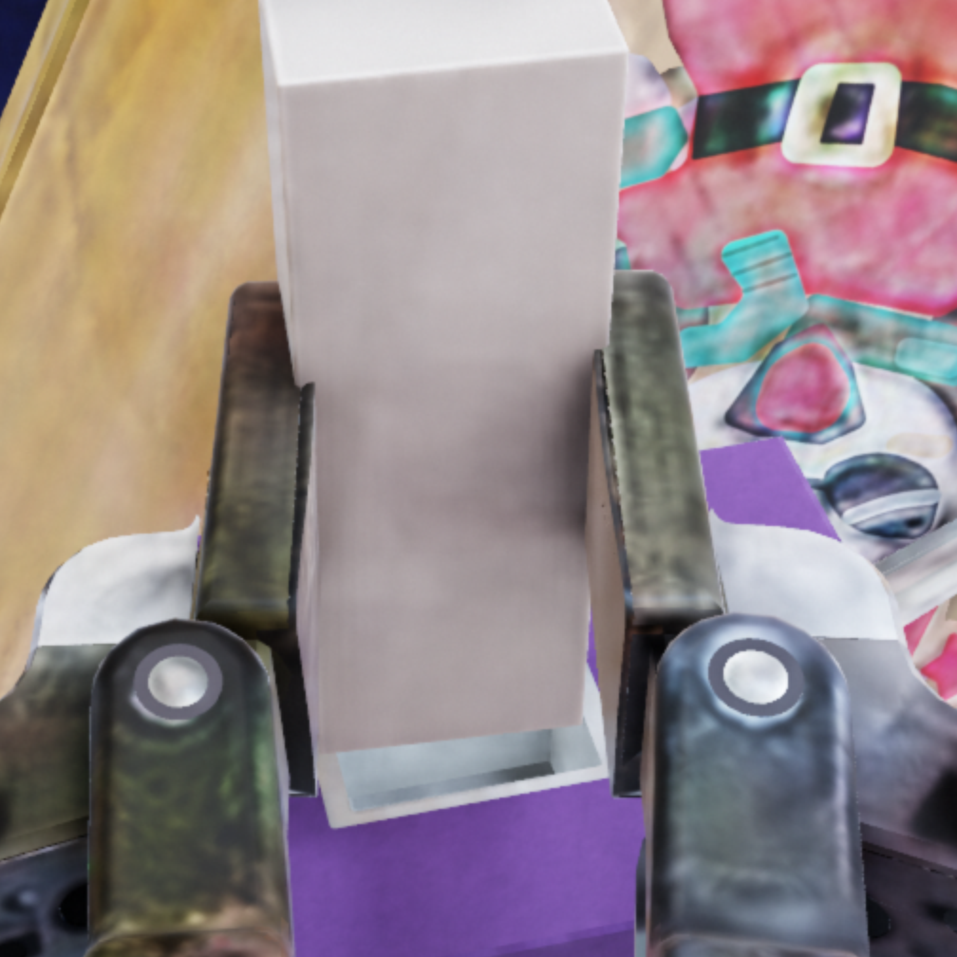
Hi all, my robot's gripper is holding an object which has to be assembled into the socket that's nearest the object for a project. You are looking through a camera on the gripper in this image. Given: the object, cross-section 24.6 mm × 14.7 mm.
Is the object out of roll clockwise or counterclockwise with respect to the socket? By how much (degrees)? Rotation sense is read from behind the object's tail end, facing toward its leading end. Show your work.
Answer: Across its leading end, its midline runs from [309, 692] to [566, 663]
Matched to the socket, that would run from [311, 700] to [563, 654]
So it's rolled about 5° clockwise
Final answer: 5° clockwise

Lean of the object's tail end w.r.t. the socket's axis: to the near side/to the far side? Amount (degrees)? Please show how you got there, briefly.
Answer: If it were straight, the object would be seen about 39° from end-on
It's seen about 38° from end-on
Its tail end leans 39 - 38 = 1° to the near side, so its leading end points to the far side
Final answer: 1° to the near side

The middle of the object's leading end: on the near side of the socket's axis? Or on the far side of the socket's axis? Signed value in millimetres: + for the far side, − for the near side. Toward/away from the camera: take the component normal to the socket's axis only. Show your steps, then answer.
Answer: Leading end at [438, 677], socket at [457, 725]
Gap along the axis ≈ 14.6 mm
Pushed straight in, it lands at [438, 773]
Its miss has a component of 48.5 px to the near side
Scale that way ≈ 8.2 px/mm
Offset = 48.5 / 8.2 = 5.9 mm
Final answer: -5.9

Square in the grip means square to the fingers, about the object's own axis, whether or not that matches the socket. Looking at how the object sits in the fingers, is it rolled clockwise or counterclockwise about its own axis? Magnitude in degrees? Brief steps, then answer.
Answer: Across its leading end, its midline runs from [309, 692] to [566, 663]
Square in the fingers, that would run from [308, 676] to [568, 678]
So it's rolled about 8° counterclockwise
Final answer: 8° counterclockwise

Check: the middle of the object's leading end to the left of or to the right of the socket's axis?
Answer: left

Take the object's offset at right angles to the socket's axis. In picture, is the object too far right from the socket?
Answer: No
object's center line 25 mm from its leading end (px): [437, 494]
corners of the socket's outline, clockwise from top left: [319, 687], [556, 645], [602, 765], [351, 812]
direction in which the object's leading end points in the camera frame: [0.06, 0.78, 0.62]
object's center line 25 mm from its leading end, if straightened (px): [437, 490]
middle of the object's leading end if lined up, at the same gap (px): [458, 629]
